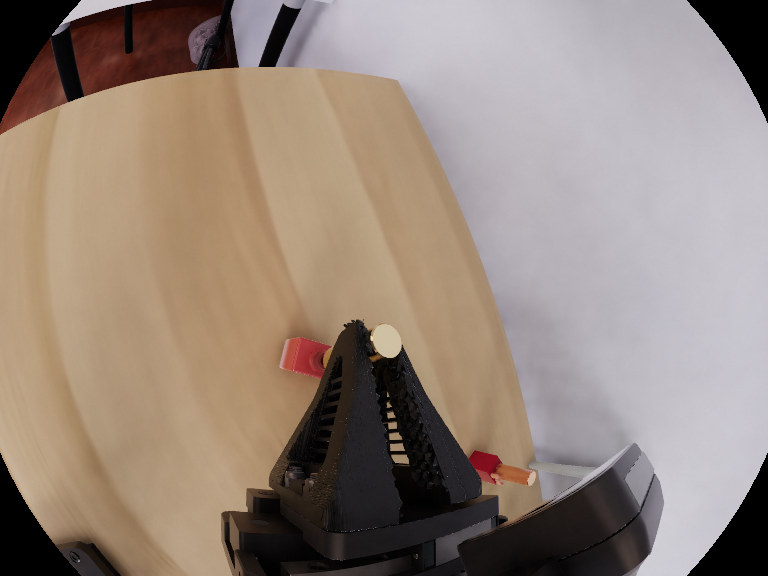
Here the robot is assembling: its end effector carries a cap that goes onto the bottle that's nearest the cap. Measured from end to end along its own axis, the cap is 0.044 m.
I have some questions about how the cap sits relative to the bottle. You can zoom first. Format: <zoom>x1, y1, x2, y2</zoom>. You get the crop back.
<zoom>290, 310, 390, 410</zoom>
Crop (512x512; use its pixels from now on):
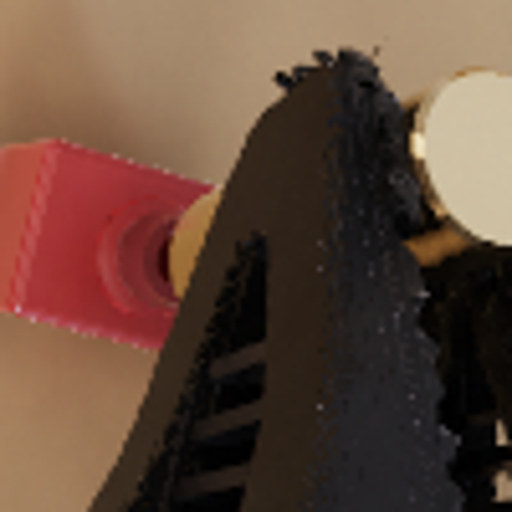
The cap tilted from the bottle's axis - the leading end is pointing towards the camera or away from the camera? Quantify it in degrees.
Towards, 3°
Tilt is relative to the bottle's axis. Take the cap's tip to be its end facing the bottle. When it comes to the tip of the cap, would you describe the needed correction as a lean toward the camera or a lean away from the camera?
Away
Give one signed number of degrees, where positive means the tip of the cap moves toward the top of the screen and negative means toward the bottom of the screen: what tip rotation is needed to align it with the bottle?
13
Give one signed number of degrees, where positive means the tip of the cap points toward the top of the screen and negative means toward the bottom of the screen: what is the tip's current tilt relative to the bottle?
-13
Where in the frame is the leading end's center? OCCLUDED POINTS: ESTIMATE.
(247, 268)
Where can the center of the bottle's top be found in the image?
(184, 261)
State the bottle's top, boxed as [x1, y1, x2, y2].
[141, 216, 226, 306]
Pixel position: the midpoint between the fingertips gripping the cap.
(401, 100)
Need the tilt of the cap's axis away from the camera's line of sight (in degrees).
29°
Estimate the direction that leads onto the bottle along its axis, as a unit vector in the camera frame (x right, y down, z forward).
[-0.53, 0.20, 0.82]
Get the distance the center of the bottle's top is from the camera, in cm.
16.8 cm
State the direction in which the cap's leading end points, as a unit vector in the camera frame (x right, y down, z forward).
[-0.57, 0.40, 0.72]
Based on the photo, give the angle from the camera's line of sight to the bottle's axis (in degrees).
21°
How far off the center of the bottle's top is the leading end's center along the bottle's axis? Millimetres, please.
18.7 mm
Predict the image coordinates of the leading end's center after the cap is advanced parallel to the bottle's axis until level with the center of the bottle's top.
(182, 263)
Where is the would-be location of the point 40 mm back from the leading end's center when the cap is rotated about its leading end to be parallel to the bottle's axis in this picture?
(452, 281)
